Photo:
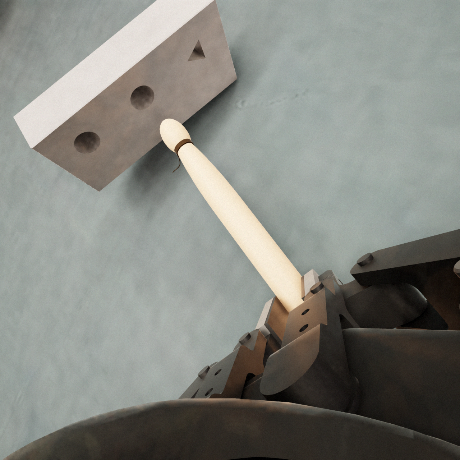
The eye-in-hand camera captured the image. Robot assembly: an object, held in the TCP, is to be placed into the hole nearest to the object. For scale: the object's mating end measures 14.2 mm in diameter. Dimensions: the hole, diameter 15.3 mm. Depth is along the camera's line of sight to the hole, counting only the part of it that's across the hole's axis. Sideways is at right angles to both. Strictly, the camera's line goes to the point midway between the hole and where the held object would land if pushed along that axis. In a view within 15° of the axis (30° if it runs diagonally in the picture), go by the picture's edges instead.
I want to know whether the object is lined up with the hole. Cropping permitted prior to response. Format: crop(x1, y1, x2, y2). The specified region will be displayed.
crop(100, 80, 240, 220)
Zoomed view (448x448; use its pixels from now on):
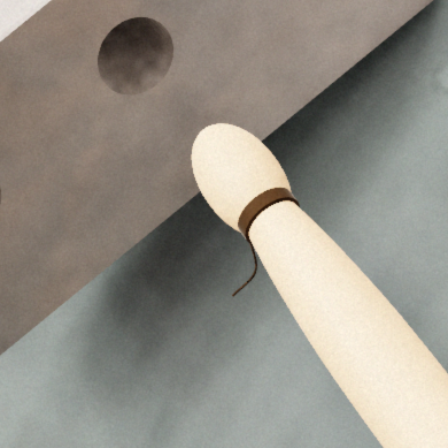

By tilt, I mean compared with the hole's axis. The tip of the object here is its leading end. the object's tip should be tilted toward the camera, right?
no

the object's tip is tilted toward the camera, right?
yes

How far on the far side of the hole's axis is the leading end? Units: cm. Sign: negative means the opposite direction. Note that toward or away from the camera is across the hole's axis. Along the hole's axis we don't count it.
0.2

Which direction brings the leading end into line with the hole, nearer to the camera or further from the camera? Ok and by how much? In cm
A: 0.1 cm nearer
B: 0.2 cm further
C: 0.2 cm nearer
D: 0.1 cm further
C
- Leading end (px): (206, 134)
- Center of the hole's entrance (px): (136, 57)
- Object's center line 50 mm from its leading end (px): (365, 343)
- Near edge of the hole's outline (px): (111, 29)
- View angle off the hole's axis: 40°
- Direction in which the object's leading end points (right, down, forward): [-0.58, -0.78, 0.22]
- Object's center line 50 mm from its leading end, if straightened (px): (365, 315)
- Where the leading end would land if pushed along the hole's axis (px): (143, 62)
